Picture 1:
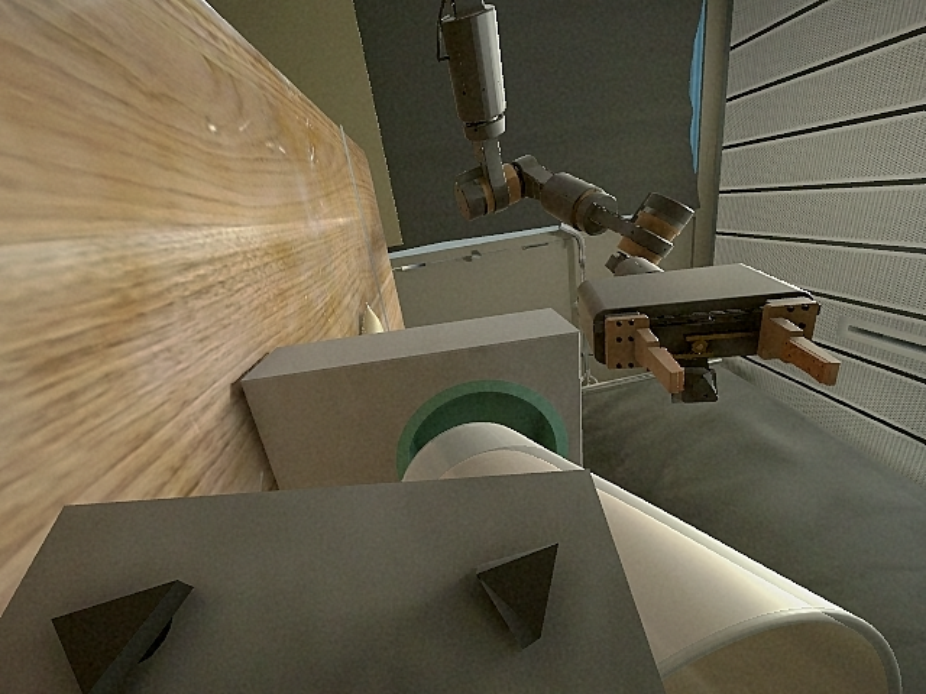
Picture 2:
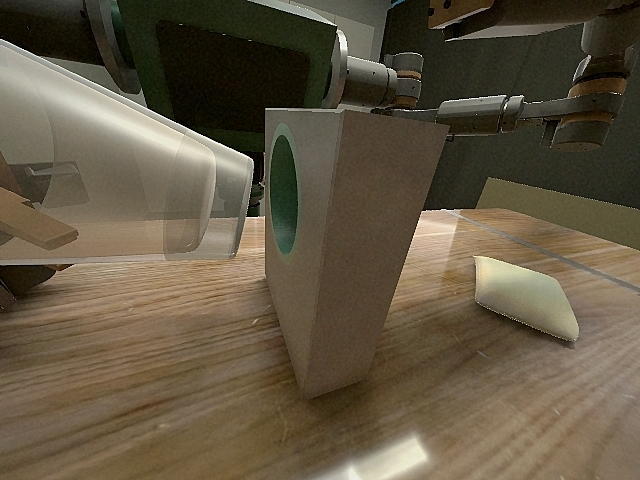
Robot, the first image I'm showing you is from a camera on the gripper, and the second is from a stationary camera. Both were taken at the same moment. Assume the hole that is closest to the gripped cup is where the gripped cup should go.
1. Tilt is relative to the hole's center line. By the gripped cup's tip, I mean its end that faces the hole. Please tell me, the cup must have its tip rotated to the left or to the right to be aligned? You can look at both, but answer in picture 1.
To the right.
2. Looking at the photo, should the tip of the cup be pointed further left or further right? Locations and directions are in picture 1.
It should be pointed further right.
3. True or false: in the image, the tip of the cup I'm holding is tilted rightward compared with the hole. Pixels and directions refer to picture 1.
False
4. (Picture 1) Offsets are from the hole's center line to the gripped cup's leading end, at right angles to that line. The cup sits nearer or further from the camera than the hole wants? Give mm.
Nearer, 3.0 mm.
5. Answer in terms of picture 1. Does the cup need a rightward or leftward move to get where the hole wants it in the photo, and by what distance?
Rightward, 8.0 mm
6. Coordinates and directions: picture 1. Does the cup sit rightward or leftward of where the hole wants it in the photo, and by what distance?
Leftward, 8.0 mm
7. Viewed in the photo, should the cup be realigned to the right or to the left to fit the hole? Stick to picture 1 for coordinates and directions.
Right
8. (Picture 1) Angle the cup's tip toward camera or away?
toward
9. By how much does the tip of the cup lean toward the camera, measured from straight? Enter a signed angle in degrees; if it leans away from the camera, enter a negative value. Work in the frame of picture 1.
-5°
